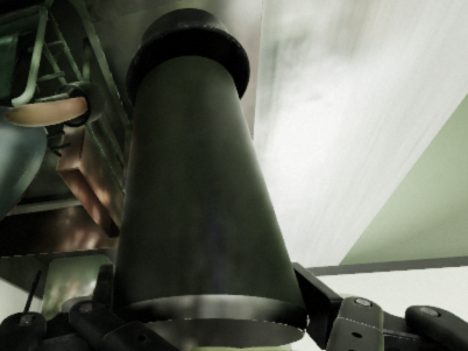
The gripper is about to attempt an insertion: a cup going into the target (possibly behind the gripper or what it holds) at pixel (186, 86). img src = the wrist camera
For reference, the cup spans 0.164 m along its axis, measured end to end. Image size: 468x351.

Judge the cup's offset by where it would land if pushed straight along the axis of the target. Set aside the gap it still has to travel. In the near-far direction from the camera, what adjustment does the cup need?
Move it nearer the camera.
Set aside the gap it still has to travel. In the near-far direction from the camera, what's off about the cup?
It's too far from the camera.
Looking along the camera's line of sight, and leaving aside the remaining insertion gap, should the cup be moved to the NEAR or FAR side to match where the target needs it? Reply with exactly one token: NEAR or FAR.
NEAR
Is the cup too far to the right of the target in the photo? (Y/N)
N
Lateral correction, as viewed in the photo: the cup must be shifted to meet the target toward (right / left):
Right
